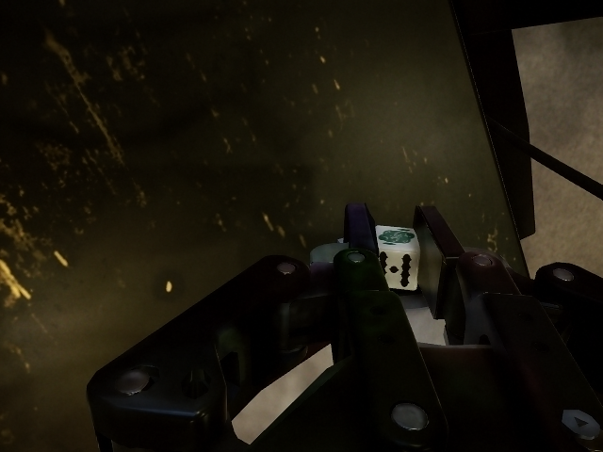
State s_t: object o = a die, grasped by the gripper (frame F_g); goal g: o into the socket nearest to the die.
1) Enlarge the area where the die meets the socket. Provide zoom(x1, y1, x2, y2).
zoom(330, 200, 460, 330)
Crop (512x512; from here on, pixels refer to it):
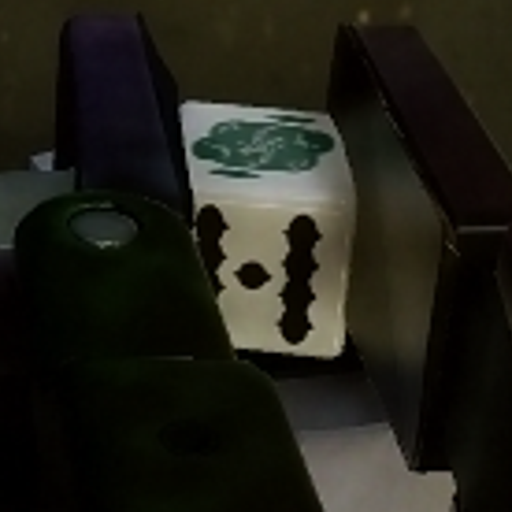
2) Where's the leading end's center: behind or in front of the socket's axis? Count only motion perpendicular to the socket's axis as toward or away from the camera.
In front
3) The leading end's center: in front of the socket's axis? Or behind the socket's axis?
In front
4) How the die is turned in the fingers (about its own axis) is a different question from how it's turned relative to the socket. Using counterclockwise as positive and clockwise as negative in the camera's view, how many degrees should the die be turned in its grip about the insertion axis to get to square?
+11°
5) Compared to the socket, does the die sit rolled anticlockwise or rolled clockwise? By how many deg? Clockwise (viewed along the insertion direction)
Clockwise, 26 deg
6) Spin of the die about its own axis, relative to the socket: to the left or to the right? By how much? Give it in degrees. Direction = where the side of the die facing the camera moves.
Left, 26 deg
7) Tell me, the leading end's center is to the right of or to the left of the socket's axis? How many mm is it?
Right, 0.2 mm
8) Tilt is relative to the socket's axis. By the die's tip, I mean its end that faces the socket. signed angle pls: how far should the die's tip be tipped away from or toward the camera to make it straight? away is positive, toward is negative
-10°
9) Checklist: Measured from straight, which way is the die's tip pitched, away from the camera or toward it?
The tip is pitched 10° away from the camera.
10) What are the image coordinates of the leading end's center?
x=251, y=304
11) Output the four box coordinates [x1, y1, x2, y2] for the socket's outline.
[127, 288, 377, 379]
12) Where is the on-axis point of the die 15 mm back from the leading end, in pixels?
x=265, y=156
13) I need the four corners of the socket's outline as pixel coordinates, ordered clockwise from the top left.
x=127, y=303, x=294, y=288, x=377, y=361, x=195, y=379
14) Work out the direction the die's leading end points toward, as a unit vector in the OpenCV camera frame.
[0.01, 0.89, 0.46]
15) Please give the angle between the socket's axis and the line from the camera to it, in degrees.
67 deg
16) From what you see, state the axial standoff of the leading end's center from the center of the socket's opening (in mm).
4.6 mm
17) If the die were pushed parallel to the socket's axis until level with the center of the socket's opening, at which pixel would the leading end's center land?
x=248, y=351
